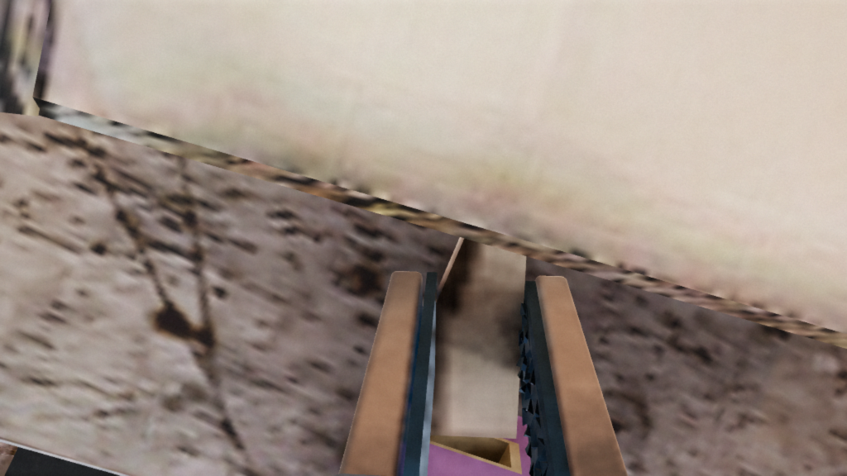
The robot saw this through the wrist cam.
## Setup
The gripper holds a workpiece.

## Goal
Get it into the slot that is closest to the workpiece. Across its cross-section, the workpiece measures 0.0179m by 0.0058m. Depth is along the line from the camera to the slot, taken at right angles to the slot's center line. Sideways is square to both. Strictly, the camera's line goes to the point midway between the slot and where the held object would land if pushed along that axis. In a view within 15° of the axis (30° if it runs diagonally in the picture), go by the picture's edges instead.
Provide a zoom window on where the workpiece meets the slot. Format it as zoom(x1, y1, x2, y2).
zoom(360, 136, 700, 476)
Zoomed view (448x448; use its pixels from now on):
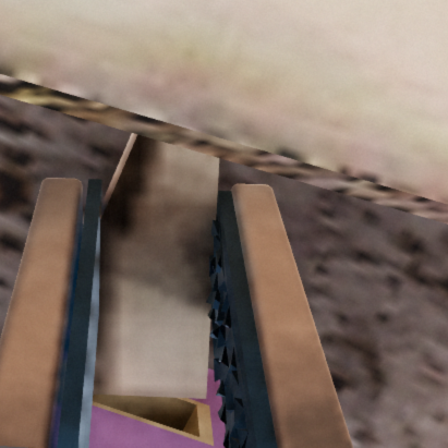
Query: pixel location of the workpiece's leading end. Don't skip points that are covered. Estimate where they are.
(149, 385)
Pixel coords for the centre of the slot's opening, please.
(142, 401)
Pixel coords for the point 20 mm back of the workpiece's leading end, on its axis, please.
(153, 278)
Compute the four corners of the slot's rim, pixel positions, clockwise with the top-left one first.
(87, 367), (196, 404), (199, 437), (85, 398)
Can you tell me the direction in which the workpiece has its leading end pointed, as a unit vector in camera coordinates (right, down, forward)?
[0.00, 0.93, 0.37]
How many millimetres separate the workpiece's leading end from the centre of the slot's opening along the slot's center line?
3.5 mm
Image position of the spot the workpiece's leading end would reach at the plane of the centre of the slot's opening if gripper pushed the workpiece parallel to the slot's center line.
(141, 401)
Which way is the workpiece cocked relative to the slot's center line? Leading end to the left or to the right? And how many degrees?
20° right
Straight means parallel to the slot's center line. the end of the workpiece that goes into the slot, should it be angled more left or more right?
left
